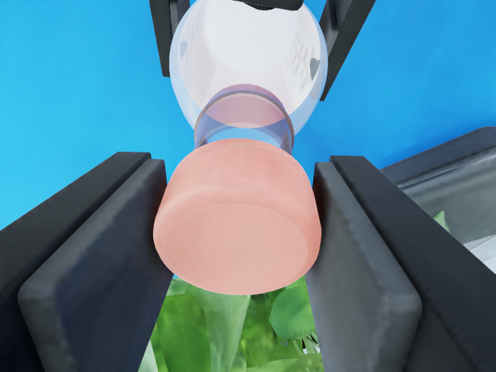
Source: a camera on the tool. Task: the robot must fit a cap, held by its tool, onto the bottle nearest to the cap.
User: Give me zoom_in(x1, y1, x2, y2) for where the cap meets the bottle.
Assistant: zoom_in(100, 50, 330, 280)
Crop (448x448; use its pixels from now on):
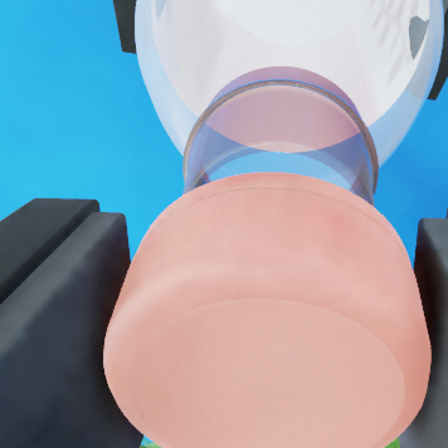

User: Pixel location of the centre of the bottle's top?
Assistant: (276, 229)

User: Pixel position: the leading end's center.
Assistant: (273, 287)

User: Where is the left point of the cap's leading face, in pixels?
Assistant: (136, 277)

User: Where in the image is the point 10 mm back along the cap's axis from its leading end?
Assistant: (269, 356)

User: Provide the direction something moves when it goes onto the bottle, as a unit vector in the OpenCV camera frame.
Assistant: [0.03, -0.62, 0.78]

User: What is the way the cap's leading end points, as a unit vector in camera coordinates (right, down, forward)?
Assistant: [0.02, -0.64, 0.77]

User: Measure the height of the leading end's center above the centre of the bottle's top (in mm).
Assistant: 13.4 mm

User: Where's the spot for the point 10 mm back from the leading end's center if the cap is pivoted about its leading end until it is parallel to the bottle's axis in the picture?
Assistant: (268, 355)

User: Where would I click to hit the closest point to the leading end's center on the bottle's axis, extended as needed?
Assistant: (271, 299)

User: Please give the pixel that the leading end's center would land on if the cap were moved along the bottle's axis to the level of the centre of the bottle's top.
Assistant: (278, 218)

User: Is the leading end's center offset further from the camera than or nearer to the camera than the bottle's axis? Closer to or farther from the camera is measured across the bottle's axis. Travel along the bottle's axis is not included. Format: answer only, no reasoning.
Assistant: nearer

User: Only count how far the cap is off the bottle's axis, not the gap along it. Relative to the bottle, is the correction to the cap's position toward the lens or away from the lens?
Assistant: Away from the lens

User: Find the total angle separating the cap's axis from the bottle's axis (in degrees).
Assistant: 1°
